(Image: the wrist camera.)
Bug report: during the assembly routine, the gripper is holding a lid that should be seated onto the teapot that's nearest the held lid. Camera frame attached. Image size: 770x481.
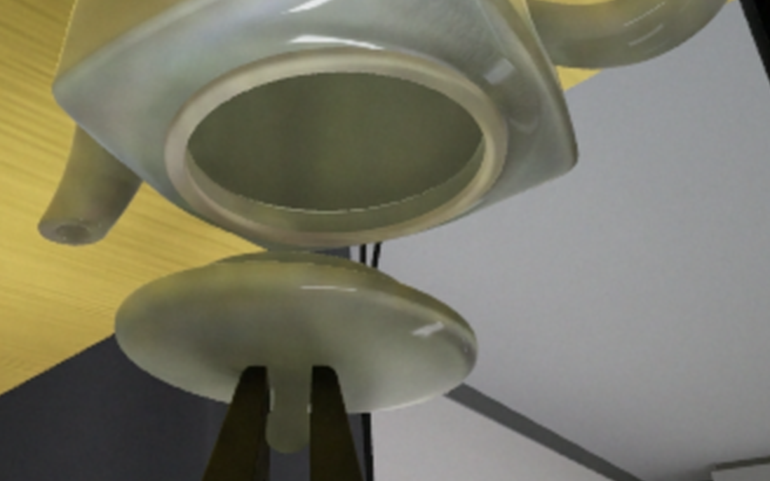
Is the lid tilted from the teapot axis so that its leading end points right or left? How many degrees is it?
right, 5.3 degrees
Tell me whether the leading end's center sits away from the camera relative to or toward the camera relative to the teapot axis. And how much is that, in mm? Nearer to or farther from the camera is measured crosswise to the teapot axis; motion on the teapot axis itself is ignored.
away, 26.2 mm
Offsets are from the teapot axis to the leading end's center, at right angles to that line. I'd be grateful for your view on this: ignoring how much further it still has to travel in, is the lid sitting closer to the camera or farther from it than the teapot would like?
farther
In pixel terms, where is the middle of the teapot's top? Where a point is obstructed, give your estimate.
[336, 170]
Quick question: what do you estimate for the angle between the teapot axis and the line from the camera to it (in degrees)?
57.1 degrees
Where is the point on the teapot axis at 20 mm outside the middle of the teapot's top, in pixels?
[341, 299]
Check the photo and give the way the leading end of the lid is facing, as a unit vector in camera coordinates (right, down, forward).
[0.07, -0.86, 0.50]
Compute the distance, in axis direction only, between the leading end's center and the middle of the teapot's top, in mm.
9.2 mm
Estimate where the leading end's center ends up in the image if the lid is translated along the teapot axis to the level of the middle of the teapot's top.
[299, 255]
